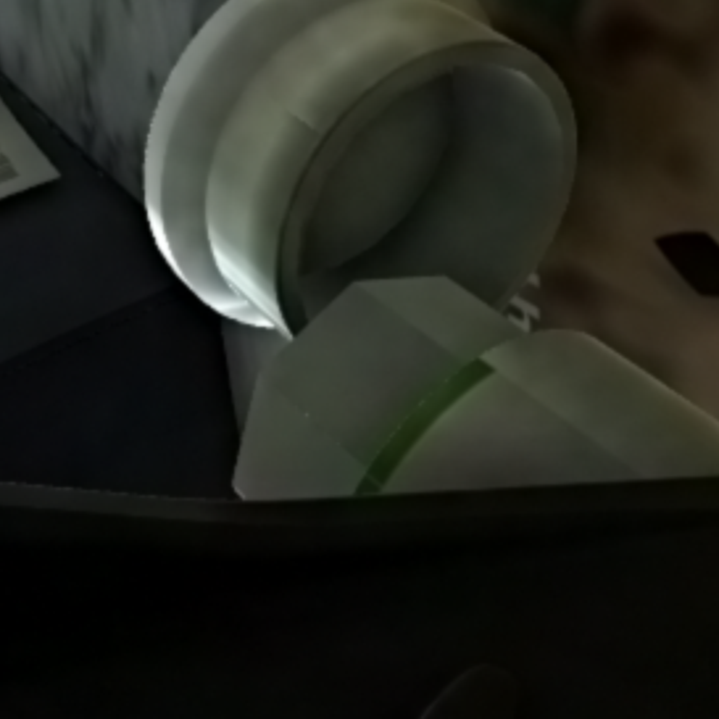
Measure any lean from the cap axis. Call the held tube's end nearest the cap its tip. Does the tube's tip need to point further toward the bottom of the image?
No
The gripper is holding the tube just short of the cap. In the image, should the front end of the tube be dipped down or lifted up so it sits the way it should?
up
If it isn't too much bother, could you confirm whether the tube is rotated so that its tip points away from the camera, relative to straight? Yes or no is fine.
No
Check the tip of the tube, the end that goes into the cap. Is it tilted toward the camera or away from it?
Toward the camera
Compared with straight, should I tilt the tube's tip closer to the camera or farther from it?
Farther from the camera.
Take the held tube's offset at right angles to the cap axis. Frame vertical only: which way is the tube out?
Toward the bottom
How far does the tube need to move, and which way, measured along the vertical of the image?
15 mm toward the top
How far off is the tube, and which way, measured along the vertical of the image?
15 mm toward the bottom
